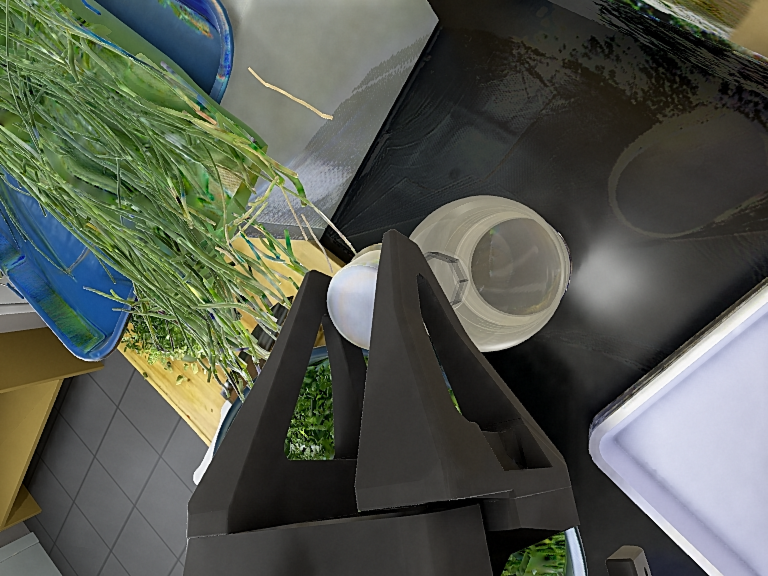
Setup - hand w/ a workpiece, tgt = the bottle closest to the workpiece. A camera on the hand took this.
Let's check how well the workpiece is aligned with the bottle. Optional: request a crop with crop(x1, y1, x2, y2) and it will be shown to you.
crop(330, 190, 540, 400)
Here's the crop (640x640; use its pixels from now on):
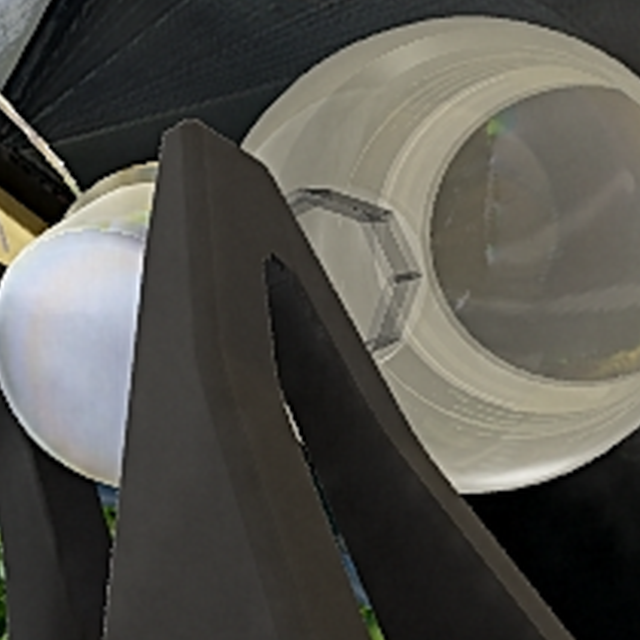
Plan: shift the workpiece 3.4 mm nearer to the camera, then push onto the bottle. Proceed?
Not yet. Swing the workpiece's tail end 16° toward the top of the picture and 4° nearer to the camera, pivoting on its leading end. Then make that move, and slide it straight on.
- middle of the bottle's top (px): (302, 284)
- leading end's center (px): (180, 302)
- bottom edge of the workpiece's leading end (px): (221, 433)
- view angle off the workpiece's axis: 31°
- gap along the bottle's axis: 33.6 mm
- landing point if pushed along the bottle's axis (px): (278, 285)
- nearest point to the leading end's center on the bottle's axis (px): (208, 301)
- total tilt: 16°
